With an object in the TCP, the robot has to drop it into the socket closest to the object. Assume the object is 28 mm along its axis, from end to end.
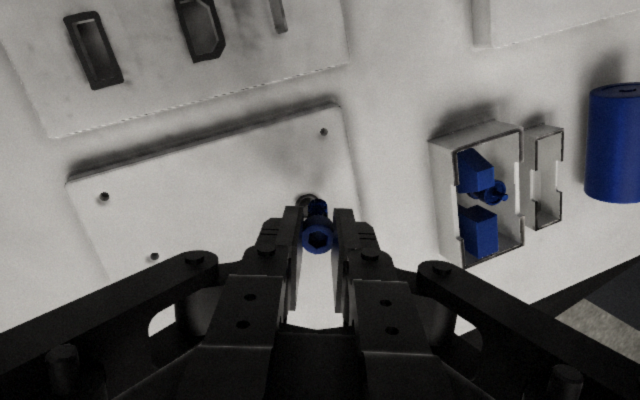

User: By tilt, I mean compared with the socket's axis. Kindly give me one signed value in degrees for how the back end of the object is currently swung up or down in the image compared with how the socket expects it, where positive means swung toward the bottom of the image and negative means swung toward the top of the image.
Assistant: +5°
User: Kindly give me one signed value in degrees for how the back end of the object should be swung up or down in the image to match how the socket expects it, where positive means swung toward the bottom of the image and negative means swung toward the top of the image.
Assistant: -5°
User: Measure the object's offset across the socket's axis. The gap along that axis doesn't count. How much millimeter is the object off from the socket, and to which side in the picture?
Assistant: 2 mm to the right
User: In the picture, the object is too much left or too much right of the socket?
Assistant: Too much right
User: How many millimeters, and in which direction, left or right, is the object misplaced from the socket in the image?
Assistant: 2 mm, right
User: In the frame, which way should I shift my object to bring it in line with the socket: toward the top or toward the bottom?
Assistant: bottom
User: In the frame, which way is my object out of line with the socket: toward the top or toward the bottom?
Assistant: top
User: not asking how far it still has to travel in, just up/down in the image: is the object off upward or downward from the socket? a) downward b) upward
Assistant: b
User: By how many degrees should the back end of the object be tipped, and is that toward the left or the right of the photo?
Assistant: 18°, toward the right.
